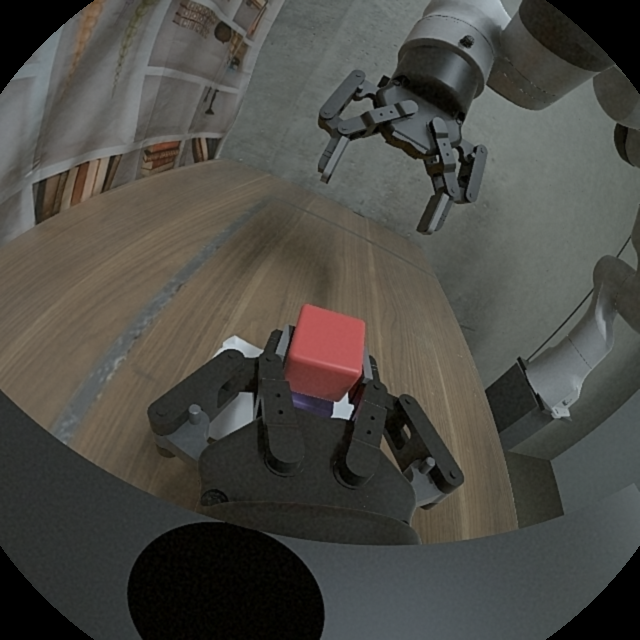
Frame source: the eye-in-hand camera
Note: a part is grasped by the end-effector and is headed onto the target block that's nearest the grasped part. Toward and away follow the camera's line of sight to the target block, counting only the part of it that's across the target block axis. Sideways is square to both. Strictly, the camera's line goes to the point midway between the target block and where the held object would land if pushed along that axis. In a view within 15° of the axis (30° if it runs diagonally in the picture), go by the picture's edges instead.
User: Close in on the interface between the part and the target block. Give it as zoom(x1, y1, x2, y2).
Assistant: zoom(250, 290, 390, 430)
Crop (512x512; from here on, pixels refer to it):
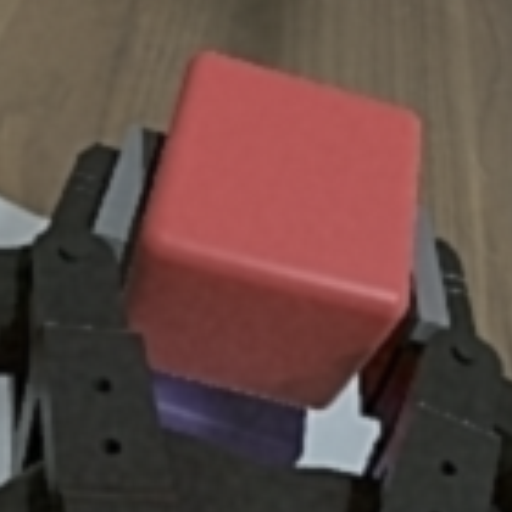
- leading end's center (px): (237, 295)
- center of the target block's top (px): (222, 342)
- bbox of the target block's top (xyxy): [108, 236, 317, 455]
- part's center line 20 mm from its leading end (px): (262, 240)
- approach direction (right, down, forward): [-0.41, 0.70, 0.59]
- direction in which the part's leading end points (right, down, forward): [-0.24, 0.62, 0.74]
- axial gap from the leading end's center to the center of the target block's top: 15 mm
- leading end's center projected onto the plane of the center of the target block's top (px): (208, 336)
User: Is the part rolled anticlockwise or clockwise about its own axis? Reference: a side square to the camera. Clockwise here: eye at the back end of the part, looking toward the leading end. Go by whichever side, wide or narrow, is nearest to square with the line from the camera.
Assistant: anticlockwise
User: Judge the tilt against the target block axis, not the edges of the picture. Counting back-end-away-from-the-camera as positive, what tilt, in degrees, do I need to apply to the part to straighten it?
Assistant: 13 degrees
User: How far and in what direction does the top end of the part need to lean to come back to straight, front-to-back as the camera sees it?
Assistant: 13° away from the camera
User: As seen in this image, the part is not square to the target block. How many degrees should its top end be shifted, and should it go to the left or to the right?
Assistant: 5 degrees, to the right
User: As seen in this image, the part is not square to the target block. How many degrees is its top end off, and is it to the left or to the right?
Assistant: 5 degrees, to the left
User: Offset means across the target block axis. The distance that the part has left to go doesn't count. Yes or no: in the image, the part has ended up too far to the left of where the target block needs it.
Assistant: Yes
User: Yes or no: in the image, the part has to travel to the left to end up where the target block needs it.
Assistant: No
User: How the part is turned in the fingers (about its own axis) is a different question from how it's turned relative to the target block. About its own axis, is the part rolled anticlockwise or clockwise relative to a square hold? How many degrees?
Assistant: 0°
